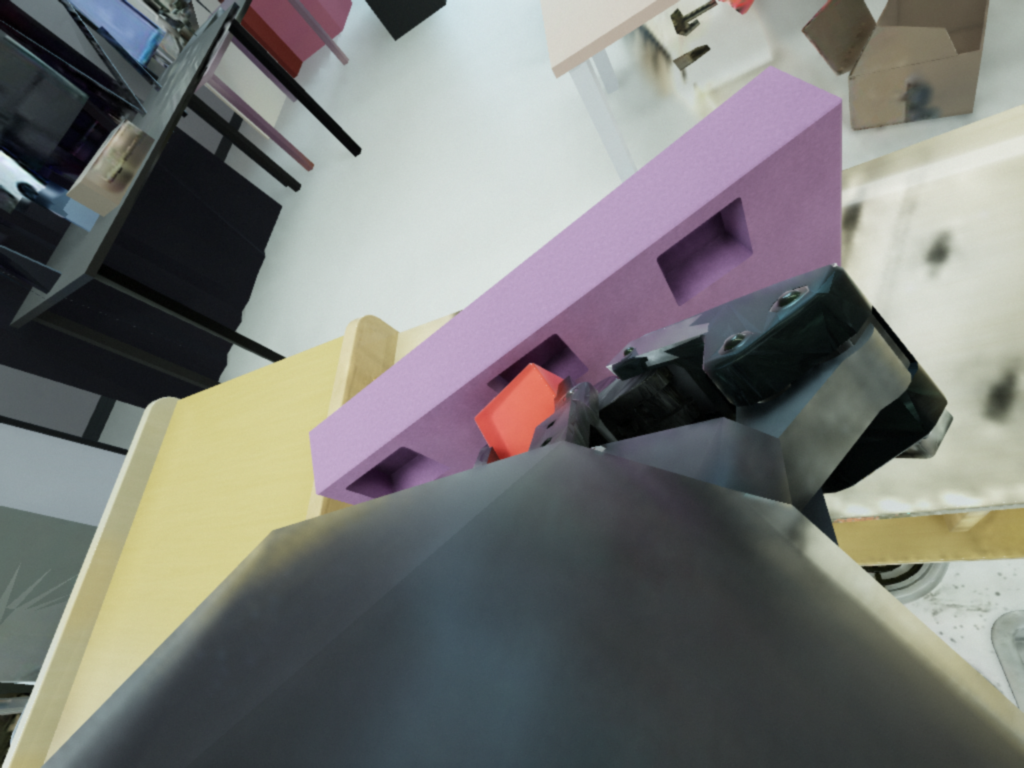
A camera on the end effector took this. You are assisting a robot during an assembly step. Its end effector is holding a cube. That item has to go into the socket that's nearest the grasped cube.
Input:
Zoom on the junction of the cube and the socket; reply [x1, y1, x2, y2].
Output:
[360, 190, 670, 500]
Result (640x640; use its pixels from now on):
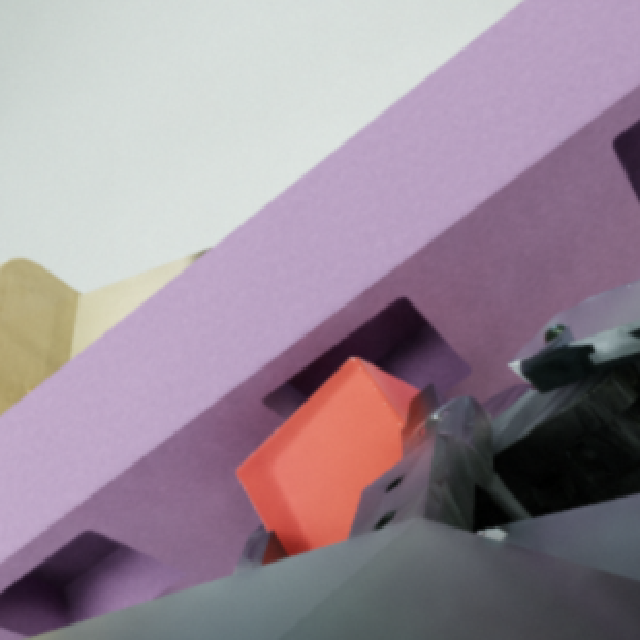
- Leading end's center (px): (338, 432)
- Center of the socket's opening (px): (371, 385)
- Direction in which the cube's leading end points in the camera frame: [-0.45, -0.70, 0.55]
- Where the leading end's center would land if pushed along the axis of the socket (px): (320, 396)
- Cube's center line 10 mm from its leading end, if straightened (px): (358, 474)
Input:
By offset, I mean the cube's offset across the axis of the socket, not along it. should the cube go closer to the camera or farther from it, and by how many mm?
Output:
farther from the camera, 4.3 mm
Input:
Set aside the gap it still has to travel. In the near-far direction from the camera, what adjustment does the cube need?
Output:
Move it farther from the camera.
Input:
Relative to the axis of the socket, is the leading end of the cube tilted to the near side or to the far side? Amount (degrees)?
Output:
Near side, 4°
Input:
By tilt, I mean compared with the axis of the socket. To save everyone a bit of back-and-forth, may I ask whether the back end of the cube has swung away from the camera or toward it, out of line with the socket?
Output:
Away
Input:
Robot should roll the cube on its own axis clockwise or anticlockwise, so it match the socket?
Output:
clockwise
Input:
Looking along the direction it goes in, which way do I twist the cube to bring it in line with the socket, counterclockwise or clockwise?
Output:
Twist it 8° clockwise.
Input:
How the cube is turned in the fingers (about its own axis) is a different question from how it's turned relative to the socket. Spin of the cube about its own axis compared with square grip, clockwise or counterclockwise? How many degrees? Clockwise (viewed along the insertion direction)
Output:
Counterclockwise, 8°
